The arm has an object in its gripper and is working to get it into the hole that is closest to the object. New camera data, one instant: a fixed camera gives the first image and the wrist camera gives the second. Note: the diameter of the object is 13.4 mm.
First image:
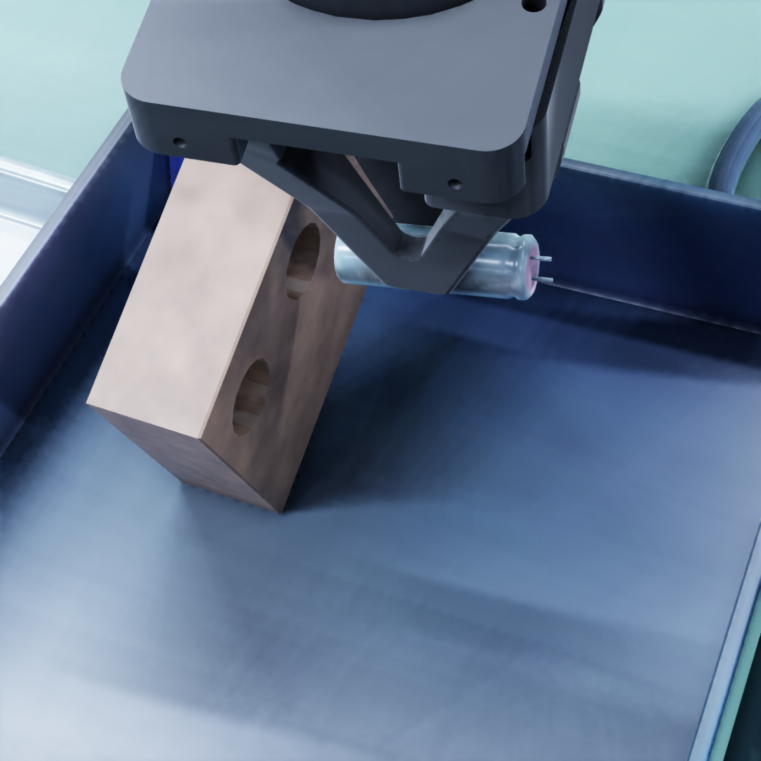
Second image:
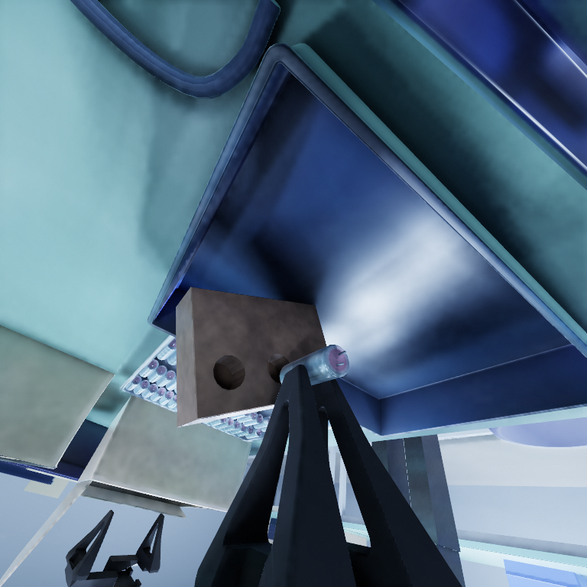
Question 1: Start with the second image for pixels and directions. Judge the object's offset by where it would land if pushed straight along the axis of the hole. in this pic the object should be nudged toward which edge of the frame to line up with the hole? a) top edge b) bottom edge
a

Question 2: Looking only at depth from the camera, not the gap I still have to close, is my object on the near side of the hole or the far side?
It's on the near side.

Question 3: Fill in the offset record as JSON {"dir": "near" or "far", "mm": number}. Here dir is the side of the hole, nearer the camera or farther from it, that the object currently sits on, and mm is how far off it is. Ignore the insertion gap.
{"dir": "near", "mm": 4.4}

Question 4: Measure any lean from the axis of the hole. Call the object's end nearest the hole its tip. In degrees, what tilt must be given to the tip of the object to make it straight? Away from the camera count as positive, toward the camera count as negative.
-10.0°

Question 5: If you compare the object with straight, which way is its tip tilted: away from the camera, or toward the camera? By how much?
Away from the camera, 10.0 degrees
